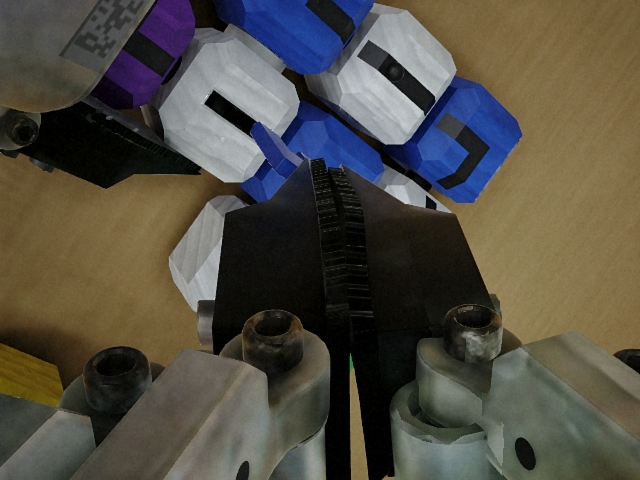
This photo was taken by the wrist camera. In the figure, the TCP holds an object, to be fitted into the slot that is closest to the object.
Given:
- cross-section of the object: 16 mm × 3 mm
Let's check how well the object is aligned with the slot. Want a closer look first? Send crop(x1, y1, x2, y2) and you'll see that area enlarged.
crop(180, 70, 360, 250)
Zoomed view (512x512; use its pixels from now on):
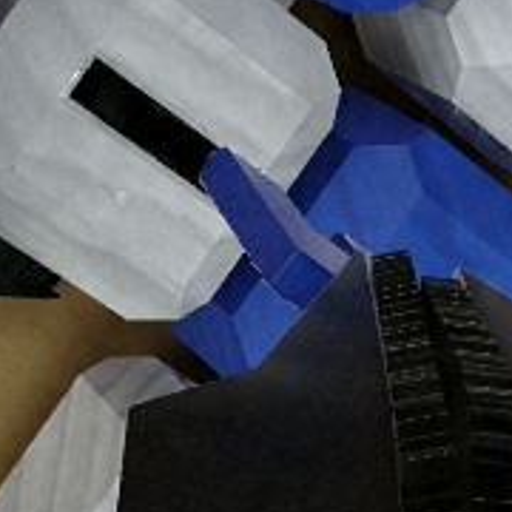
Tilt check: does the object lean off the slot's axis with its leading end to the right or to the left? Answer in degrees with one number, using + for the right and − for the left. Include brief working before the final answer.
Leading end at (286, 211)
10 mm back along its center line: (324, 263)
If it were straight, that would be at (344, 250)
The difference has a component of 19.5 px to the left
At about 14.0 px/mm, that's 19.5 / 14.0 = 1.4 mm
Its back end leans asin(1.4 / 10) = 8° that way, so its leading end points to the right
Answer: 8
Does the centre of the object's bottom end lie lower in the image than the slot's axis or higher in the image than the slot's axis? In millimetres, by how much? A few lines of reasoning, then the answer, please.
Leading end at (286, 211), slot at (164, 136)
Gap along the axis ≈ 27.7 mm
Pushed straight in, it lands at (154, 120)
Its miss has a component of 16.4 px toward the top of the picture
Scale that way ≈ 12.15 px/mm
Offset = 16.4 / 12.15 = 1.3 mm
Answer: Higher, 1.3 mm
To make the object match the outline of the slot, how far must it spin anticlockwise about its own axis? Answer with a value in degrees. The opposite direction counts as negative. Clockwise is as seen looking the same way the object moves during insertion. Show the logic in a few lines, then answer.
Across its leading end, its midline runs from (277, 222) to (296, 199)
Matched to the slot, that would run from (277, 222) to (296, 199)
So it's rolled about 0°
Answer: 0
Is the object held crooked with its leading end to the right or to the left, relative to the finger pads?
Left
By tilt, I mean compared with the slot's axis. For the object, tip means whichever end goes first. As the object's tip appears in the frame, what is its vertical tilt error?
Tip tilted up
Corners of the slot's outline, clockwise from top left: (98, 57), (253, 172), (226, 210), (69, 98)
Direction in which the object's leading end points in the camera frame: [-0.29, -0.45, 0.84]
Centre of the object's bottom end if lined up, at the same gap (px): (296, 228)
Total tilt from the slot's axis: 9°
